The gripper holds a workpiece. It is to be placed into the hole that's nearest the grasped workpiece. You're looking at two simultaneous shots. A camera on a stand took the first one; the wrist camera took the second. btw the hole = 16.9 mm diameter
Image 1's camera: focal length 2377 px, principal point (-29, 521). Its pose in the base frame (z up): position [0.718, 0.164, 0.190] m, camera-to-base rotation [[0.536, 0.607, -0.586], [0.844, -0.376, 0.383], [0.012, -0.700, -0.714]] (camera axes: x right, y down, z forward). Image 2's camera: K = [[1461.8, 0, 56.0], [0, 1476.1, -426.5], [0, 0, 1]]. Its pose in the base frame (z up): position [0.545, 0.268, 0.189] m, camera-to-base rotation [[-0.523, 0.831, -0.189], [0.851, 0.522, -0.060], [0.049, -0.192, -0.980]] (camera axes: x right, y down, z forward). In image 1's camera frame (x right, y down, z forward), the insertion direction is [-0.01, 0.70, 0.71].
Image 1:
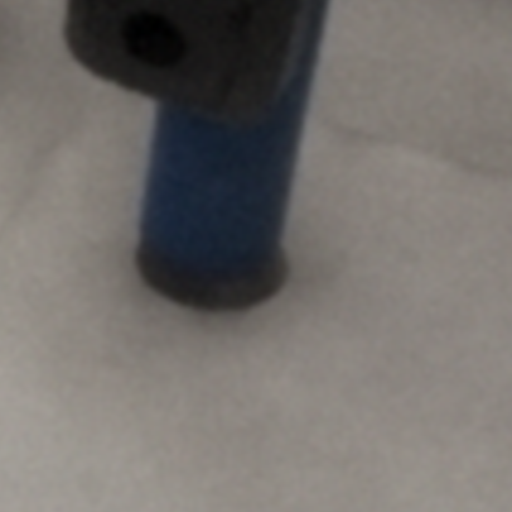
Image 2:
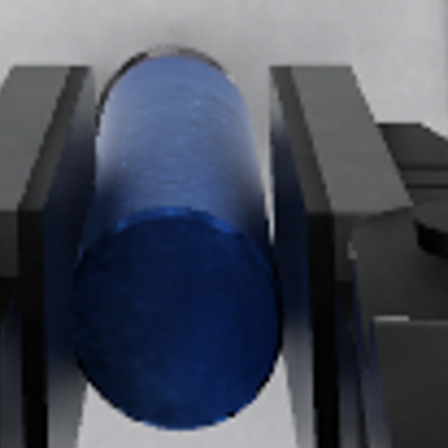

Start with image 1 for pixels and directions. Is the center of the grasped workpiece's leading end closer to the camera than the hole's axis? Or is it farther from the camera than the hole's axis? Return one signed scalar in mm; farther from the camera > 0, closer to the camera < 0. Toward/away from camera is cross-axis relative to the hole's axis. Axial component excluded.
0.3

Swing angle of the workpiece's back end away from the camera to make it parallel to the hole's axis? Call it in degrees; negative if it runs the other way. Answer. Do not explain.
9

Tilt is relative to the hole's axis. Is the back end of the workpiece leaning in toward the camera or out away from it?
toward

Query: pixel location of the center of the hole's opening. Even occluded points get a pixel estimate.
(212, 260)

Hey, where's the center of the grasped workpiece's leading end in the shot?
(209, 231)

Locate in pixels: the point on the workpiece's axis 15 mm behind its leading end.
(226, 137)

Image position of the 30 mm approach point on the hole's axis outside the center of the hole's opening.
(237, 37)

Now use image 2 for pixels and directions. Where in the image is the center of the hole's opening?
(171, 129)

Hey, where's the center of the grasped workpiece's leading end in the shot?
(177, 128)

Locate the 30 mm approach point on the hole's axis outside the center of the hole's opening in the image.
(213, 189)

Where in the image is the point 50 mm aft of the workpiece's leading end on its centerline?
(172, 315)

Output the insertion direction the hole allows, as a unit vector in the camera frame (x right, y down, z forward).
[-0.05, 0.19, 0.98]

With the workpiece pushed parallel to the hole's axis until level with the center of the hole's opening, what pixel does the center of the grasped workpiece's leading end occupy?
(172, 122)

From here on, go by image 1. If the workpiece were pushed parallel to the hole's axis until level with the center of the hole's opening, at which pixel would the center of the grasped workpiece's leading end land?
(207, 258)
